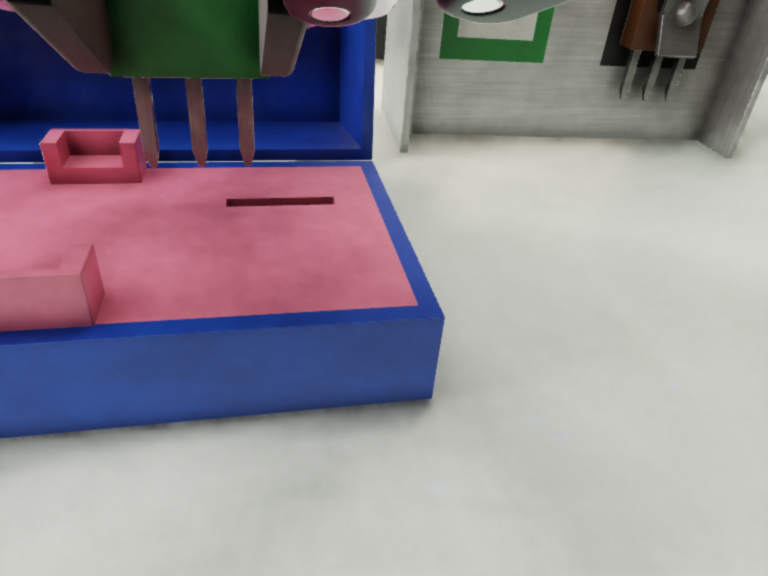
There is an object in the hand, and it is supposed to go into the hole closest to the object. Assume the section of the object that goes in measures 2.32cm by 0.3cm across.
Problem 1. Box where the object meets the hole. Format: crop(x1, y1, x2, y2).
crop(0, 0, 420, 420)
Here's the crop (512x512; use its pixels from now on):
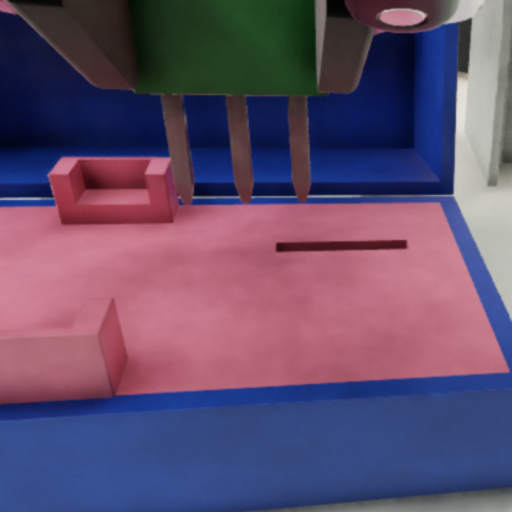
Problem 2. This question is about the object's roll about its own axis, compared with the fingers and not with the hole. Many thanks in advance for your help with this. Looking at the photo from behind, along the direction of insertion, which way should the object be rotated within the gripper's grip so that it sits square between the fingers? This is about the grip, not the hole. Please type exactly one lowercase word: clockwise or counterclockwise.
clockwise
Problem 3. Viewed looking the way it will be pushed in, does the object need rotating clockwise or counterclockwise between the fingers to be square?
clockwise
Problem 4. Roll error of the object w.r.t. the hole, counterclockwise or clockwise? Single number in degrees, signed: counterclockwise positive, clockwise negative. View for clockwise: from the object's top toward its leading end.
3
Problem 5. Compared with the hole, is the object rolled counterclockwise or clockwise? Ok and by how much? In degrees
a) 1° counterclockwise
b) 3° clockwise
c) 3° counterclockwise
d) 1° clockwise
c
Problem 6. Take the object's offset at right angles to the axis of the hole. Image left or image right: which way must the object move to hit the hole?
Image right
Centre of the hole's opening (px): (343, 245)
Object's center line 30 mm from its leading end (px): (228, 23)
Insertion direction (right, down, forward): [-0.07, 0.83, 0.56]
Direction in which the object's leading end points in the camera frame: [-0.08, 0.83, 0.55]
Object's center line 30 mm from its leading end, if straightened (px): (226, 23)
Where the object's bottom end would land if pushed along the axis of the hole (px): (250, 242)
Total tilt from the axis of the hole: 1°
